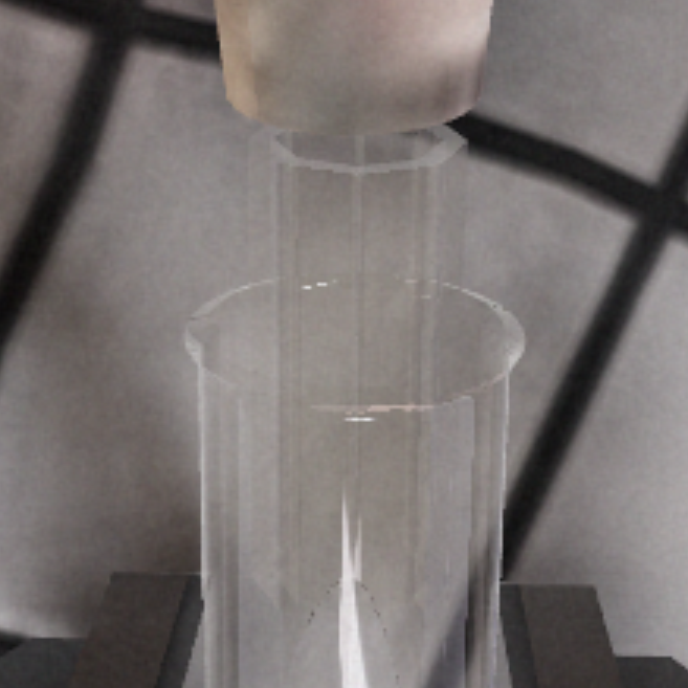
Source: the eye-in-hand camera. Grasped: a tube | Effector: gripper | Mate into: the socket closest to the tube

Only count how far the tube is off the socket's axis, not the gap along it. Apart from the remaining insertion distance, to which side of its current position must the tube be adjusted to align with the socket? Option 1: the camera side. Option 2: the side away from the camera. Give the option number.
1
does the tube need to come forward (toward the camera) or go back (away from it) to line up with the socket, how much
forward, 1.6 mm
